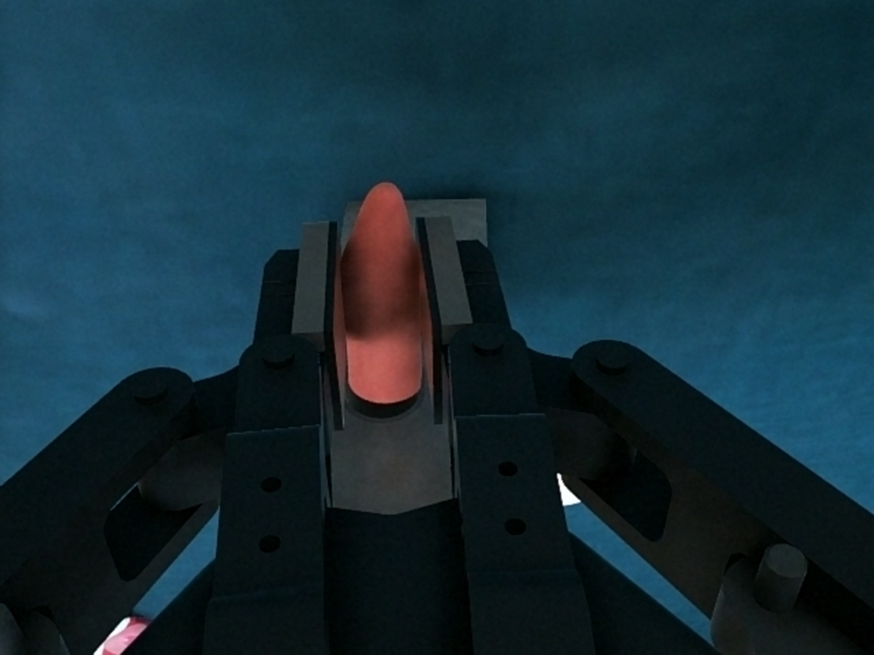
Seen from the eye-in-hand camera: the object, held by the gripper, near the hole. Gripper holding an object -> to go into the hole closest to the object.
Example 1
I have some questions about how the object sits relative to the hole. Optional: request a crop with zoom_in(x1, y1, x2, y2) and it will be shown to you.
zoom_in(180, 90, 660, 570)
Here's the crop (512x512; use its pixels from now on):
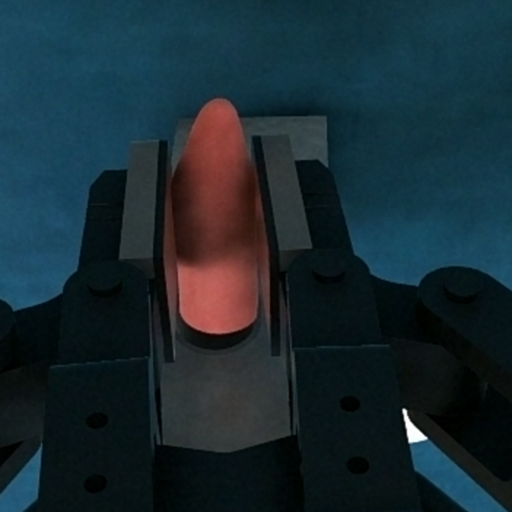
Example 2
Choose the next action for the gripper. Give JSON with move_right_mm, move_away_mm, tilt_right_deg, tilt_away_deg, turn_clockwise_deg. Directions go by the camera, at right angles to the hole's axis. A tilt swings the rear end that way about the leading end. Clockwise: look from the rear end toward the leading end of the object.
{"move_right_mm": -1.2, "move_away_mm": 12.3, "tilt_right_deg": -6, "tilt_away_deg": -12, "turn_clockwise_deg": 0}
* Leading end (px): (219, 307)
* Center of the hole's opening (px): (215, 315)
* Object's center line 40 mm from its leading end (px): (213, 131)
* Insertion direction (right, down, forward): [0.06, 0.63, 0.77]
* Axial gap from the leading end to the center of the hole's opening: 19 mm
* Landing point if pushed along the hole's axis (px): (228, 359)
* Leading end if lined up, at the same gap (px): (205, 261)
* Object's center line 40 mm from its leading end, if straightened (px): (195, 164)
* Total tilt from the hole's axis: 13°
